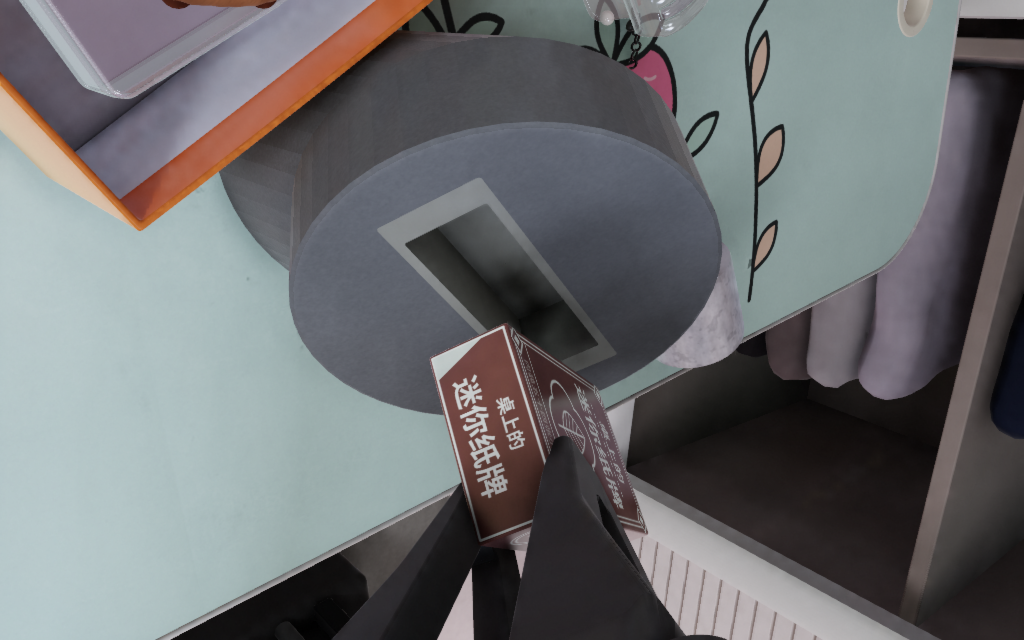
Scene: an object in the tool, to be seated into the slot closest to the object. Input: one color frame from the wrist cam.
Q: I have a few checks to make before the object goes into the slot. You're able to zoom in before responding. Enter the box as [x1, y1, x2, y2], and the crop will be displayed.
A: [190, 0, 690, 500]
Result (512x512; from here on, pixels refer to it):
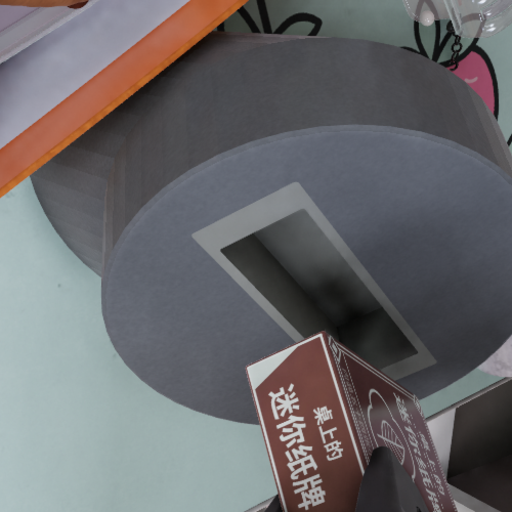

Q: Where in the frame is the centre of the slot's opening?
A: (328, 306)

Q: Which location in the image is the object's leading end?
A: (340, 382)

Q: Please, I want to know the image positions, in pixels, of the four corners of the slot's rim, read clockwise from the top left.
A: (218, 249), (303, 207), (419, 353), (347, 383)

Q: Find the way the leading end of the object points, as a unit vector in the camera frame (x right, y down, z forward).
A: [-0.27, -0.87, 0.41]

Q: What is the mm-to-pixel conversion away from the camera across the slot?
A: 2.6

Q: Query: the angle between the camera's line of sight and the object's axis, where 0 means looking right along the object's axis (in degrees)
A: 69°

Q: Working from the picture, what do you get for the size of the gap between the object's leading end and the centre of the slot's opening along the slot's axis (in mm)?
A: 21.0 mm

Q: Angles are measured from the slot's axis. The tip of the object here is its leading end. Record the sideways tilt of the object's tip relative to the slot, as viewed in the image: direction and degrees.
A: Left, 7°

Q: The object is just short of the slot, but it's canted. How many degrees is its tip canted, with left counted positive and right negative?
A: +7°

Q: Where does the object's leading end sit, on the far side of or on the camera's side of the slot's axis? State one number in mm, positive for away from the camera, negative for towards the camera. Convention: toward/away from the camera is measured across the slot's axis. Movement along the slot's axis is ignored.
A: 3.2

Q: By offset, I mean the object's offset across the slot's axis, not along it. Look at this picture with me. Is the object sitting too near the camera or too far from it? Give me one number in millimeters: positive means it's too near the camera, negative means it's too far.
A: -3.2 mm

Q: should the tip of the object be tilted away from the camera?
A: yes

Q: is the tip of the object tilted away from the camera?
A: no

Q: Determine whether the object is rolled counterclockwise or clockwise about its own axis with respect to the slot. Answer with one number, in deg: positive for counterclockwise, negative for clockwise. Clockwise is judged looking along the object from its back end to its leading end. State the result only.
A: -1
